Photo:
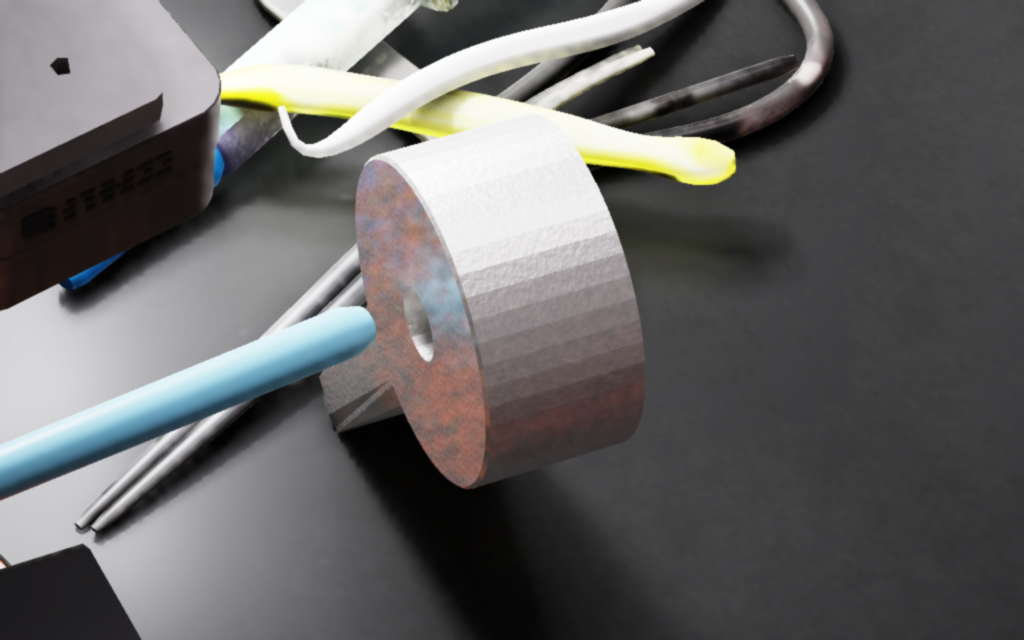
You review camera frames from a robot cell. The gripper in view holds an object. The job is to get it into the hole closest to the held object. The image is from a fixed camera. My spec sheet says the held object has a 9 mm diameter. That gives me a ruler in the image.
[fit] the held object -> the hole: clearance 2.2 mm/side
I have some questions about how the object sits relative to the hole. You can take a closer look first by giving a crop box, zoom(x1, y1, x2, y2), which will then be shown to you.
zoom(120, 130, 510, 520)
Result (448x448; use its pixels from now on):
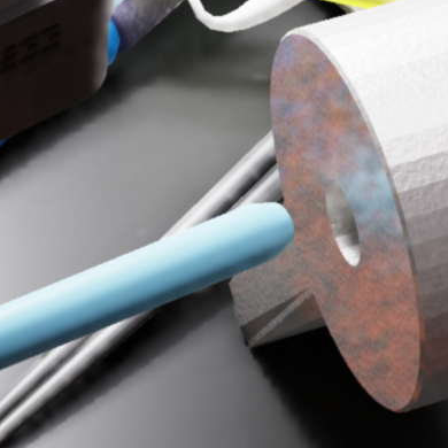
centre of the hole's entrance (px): (342, 222)
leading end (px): (280, 224)
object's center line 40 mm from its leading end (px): (60, 313)
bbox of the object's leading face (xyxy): [264, 199, 296, 248]
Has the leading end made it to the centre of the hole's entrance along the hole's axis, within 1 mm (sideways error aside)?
no
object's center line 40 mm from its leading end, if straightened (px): (27, 297)
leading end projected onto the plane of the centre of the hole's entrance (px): (325, 211)
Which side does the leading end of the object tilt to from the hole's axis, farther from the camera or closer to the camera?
farther
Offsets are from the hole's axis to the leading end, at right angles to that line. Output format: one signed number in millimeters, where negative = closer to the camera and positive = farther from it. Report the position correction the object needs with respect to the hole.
-7.4
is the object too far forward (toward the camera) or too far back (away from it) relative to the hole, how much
too far back, 7.4 mm
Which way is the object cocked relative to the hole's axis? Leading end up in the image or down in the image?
up
